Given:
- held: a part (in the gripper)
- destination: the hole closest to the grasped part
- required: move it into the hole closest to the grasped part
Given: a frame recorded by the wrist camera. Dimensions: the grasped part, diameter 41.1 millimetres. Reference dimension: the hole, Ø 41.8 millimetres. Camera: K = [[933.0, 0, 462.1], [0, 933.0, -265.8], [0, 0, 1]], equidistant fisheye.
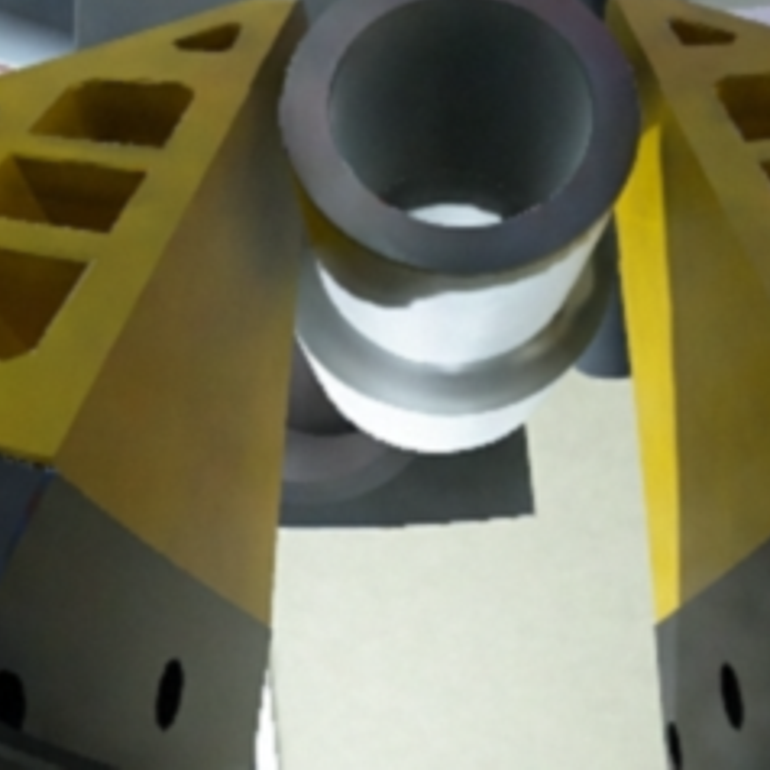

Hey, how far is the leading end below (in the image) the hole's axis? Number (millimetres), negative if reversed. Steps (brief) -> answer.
Leading end at x=438, y=331, hole at x=294, y=373
Gap along the axis ≈ 10.1 mm
Pushed straight in, it lands at x=438, y=323
Its miss has a component of 55.4 px up in the image
Scale that way ≈ 5.4 px/mm
Offset = 55.4 / 5.4 = 10.3 mm
Answer: -10.3
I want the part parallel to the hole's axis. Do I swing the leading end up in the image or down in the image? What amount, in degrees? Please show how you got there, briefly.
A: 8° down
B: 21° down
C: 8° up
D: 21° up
Leading end at x=438, y=331
50 mm back along its center line: x=448, y=235
If it were straight, that would be at x=431, y=392
The difference has a component of 154.0 px up in the image
At about 8.4 px/mm, that's 154.0 / 8.4 = 18.3 mm
Its tail end leans asin(18.3 / 50) = 21° that way, so its leading end points down in the image
Answer: D
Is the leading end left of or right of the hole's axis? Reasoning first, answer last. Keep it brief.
Leading end at x=438, y=331, hole at x=294, y=373
Gap along the axis ≈ 10.1 mm
Pushed straight in, it lands at x=438, y=323
Its miss has a component of 144.6 px right
Scale that way ≈ 5.87 px/mm
Offset = 144.6 / 5.87 = 24.6 mm
Answer: right
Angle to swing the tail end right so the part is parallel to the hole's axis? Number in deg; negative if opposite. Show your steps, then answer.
Leading end at x=438, y=331
50 mm back along its center line: x=448, y=235
If it were straight, that would be at x=431, y=392
The difference has a component of 16.4 px right
At about 9.03 px/mm, that's 16.4 / 9.03 = 1.8 mm
Its tail end leans asin(1.8 / 50) = 2° that way, so its leading end points left
Answer: -2
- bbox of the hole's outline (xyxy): [176, 259, 416, 482]
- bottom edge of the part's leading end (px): x=439, y=452
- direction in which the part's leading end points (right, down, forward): [-0.05, 0.76, 0.64]
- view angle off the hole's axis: 14°
